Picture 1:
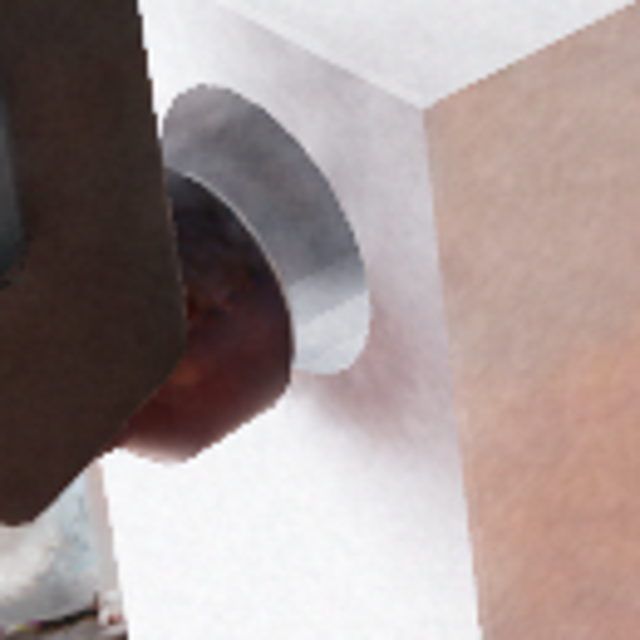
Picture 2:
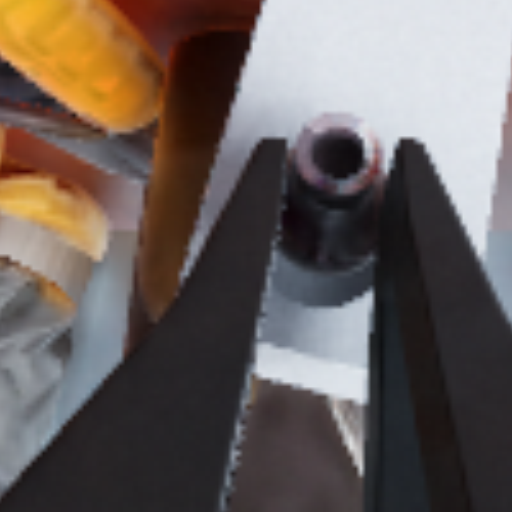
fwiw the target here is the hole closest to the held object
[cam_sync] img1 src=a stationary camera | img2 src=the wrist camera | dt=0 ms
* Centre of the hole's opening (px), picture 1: (262, 228)
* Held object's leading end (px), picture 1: (220, 275)
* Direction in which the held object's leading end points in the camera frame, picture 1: [0.80, -0.41, 0.44]
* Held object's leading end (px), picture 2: (327, 218)
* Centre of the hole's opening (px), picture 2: (320, 237)
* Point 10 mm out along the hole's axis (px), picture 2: (326, 217)
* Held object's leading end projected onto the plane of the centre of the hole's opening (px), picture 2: (325, 224)
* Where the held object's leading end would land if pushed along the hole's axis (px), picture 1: (263, 253)
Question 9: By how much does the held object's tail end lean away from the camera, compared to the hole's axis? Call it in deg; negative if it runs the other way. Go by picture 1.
0.9
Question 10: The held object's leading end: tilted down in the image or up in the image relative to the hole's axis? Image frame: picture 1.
Up
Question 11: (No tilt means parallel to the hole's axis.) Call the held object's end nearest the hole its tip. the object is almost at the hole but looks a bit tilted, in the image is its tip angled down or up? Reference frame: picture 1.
its tip is angled up.
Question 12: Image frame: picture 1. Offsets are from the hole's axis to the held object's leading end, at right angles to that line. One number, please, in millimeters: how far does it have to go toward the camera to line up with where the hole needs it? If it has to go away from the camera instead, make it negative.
+1.2 mm
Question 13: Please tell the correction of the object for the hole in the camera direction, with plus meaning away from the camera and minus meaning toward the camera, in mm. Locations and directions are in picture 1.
-1.2 mm
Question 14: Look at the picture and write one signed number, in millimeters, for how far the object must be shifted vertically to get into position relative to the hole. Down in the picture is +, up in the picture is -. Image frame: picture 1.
-1.3 mm
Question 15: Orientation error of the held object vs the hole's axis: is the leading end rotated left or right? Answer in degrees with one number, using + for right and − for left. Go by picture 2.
-0.1
